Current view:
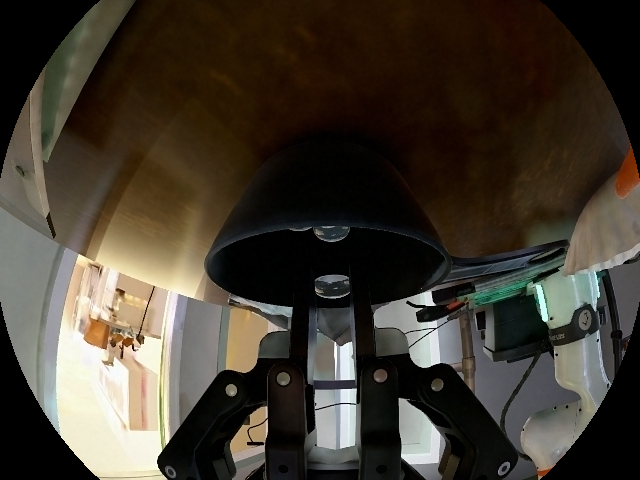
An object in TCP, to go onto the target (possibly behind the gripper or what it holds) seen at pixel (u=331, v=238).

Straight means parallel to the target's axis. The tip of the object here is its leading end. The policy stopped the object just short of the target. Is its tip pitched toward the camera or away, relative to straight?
Its tip is pitched toward the camera.
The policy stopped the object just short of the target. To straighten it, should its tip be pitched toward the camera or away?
Its tip should be pitched away from the camera.
